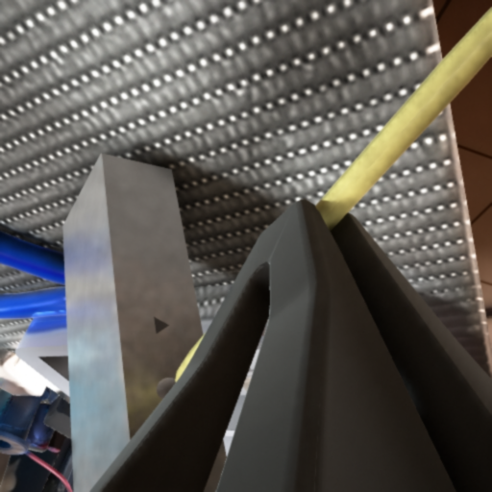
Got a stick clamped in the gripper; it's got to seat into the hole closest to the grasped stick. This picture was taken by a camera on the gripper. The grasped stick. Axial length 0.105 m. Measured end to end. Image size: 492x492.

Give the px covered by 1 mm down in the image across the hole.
3.9
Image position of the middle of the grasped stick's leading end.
[177, 380]
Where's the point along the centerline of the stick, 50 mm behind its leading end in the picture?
[300, 243]
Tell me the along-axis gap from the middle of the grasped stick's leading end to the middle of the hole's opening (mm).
4.8 mm
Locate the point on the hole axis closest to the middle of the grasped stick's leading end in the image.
[177, 383]
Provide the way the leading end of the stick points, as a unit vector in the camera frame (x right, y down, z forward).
[-0.56, 0.69, 0.46]
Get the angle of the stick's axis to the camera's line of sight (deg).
44 deg
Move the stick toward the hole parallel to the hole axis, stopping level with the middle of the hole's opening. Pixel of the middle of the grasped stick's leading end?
[169, 386]
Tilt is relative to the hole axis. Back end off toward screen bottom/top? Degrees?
Toward screen top, 16°
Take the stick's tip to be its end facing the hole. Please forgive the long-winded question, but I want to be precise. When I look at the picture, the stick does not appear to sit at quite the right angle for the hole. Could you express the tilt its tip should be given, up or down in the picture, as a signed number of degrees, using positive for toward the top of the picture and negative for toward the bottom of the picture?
+16°
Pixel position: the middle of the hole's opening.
[169, 388]
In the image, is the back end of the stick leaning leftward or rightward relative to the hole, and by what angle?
Rightward, 2°
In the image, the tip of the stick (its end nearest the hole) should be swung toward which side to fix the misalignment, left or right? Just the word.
right
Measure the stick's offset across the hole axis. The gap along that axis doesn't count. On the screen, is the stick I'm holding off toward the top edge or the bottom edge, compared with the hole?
top
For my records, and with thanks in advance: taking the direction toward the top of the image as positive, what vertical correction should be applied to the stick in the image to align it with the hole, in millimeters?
-0.7 mm
